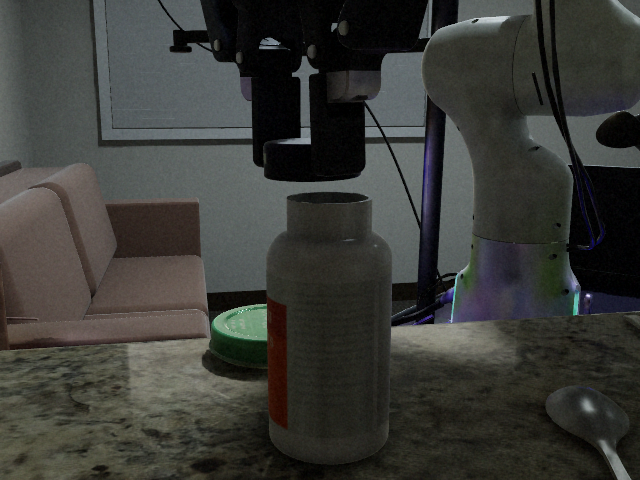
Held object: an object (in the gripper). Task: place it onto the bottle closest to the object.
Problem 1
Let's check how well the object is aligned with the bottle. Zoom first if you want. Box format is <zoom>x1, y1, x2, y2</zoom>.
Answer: <zoom>240, 100, 420, 280</zoom>
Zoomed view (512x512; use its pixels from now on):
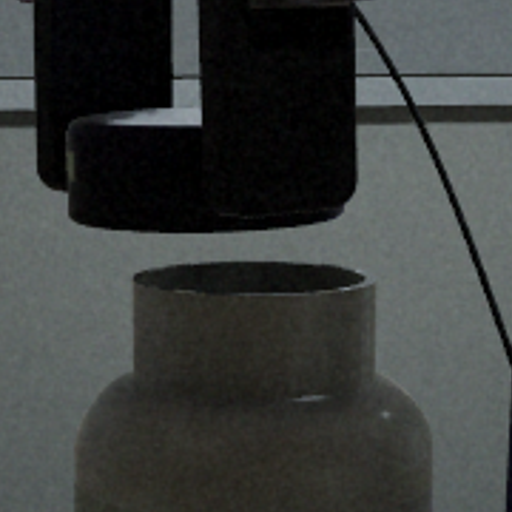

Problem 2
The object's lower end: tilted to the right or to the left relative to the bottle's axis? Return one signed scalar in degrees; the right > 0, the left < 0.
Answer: 1

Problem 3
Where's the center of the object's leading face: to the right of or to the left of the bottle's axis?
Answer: left

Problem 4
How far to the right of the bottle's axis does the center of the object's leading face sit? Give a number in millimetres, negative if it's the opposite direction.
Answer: -6.8

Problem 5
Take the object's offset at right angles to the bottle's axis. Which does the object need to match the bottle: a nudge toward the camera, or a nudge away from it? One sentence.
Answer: It needs a nudge toward the camera.

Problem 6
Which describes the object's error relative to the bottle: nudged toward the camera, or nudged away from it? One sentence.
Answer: It's nudged away from the camera.
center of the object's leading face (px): (206, 215)
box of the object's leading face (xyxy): [68, 199, 343, 234]
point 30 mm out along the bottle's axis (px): (255, 58)
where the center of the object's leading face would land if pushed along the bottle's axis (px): (206, 263)
